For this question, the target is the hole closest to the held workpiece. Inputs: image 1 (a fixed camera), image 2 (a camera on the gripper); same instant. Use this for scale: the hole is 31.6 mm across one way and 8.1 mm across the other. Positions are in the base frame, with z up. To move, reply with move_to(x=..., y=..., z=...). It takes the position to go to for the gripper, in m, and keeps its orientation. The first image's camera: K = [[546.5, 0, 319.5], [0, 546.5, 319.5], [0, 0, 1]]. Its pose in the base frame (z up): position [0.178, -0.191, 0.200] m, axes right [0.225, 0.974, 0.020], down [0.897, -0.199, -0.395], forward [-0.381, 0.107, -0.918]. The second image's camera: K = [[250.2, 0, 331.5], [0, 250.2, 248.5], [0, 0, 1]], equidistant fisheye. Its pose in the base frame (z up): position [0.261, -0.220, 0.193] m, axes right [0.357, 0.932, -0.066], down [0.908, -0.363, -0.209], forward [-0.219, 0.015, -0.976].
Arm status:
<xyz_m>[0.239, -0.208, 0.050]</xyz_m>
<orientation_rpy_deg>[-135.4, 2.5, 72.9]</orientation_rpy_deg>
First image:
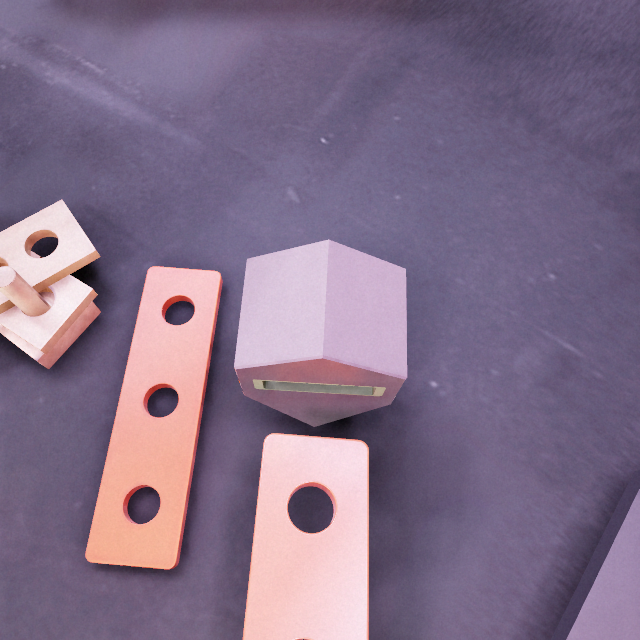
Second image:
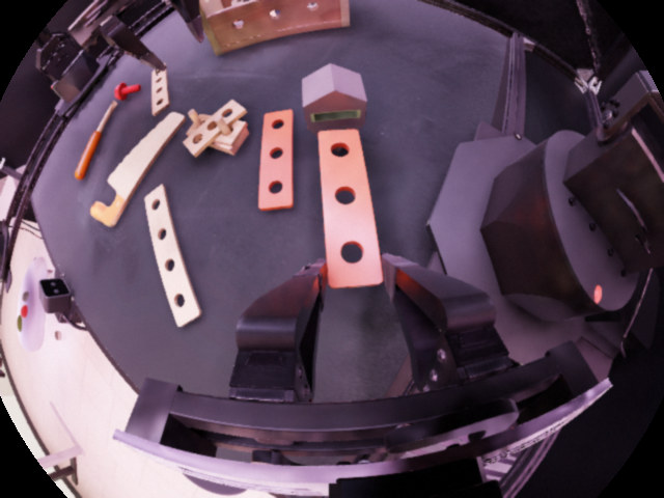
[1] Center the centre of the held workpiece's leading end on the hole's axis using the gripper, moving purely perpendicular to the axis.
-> move_to(x=0.239, y=-0.208, z=0.054)
